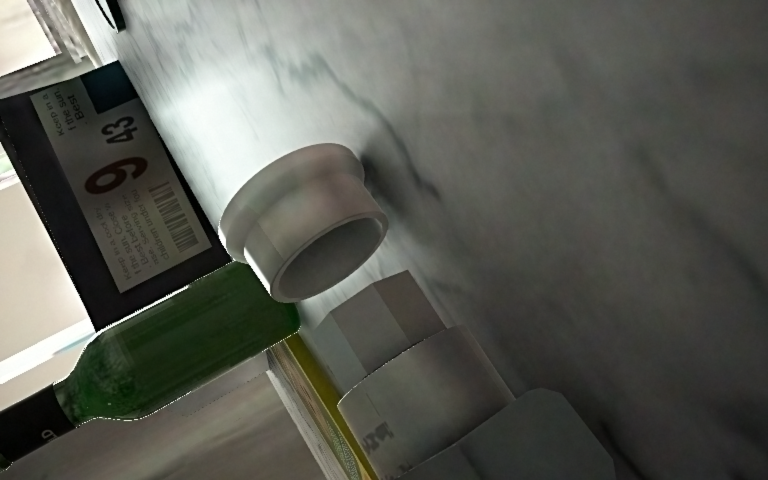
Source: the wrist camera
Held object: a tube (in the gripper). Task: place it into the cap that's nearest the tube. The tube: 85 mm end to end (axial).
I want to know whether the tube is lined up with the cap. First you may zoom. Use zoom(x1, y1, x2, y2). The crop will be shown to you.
zoom(130, 110, 500, 480)
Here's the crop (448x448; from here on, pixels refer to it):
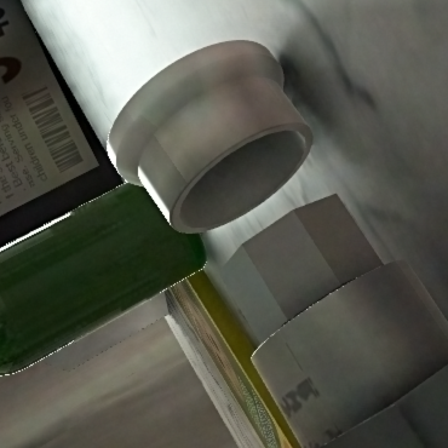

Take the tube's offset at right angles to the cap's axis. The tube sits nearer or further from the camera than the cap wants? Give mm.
Nearer, 3.0 mm.

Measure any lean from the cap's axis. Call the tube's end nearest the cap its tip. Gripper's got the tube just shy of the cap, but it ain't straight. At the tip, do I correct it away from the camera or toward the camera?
Away

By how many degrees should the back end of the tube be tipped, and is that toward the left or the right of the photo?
3°, toward the right.
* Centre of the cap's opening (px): (244, 180)
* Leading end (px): (283, 236)
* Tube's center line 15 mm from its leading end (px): (333, 316)
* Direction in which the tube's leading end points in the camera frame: [-0.53, -0.80, 0.30]
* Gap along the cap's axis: 13.1 mm
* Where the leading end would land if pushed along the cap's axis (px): (240, 175)
